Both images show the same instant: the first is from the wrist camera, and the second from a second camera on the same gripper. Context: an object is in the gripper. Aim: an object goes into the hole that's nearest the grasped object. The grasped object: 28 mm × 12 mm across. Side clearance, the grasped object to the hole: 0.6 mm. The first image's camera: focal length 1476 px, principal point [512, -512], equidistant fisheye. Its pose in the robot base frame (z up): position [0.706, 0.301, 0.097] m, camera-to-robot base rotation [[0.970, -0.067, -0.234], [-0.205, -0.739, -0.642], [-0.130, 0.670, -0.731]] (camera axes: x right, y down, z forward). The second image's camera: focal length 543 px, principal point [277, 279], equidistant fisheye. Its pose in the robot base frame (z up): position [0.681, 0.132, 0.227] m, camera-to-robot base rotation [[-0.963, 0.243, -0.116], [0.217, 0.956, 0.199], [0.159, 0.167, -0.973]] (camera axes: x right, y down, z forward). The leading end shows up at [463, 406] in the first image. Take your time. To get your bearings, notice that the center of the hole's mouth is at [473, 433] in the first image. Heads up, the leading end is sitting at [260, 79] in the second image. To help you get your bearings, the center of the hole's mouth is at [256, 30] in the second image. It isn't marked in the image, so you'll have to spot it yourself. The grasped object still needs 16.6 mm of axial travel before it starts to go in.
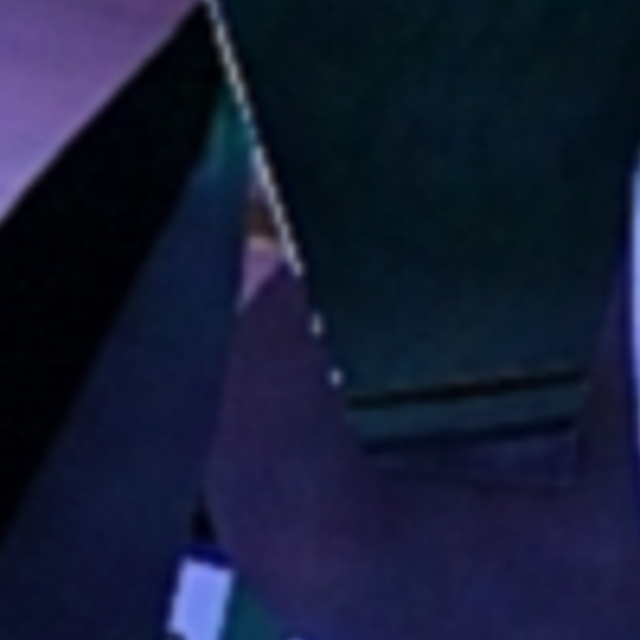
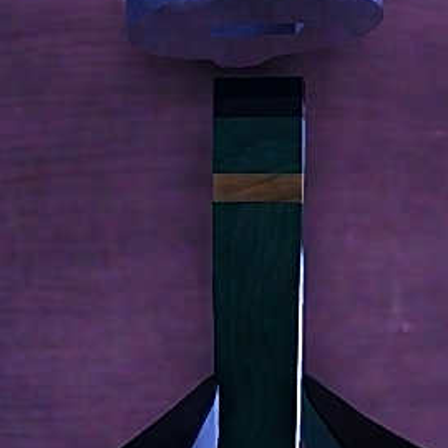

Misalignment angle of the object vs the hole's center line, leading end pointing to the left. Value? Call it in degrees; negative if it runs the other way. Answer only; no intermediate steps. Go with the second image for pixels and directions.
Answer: -6
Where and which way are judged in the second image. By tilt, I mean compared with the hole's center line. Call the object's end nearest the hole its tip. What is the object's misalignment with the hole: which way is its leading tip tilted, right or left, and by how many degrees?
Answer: Right, 6 degrees
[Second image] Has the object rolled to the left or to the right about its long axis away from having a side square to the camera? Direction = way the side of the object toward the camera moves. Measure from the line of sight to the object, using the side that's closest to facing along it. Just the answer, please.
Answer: left
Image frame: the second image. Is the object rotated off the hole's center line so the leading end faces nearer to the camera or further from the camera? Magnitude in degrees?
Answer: 0°
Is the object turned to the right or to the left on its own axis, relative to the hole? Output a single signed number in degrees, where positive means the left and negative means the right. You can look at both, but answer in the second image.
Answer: +16
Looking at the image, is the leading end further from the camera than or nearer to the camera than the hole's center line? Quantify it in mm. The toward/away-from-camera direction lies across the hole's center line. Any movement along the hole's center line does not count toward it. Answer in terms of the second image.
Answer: further, 0.7 mm
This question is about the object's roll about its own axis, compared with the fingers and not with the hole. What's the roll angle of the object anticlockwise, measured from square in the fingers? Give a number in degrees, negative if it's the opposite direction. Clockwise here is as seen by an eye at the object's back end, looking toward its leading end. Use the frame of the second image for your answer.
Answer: +11
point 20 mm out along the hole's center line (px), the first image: [458, 405]
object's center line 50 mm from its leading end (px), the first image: [459, 306]
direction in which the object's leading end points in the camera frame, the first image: [-0.02, 0.75, 0.66]
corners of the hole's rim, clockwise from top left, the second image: [211, 27], [305, 22], [297, 34], [209, 38]
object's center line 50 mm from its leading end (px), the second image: [258, 234]
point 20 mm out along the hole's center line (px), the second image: [261, 89]
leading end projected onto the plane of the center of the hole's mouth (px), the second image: [255, 31]
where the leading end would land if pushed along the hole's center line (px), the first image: [475, 429]
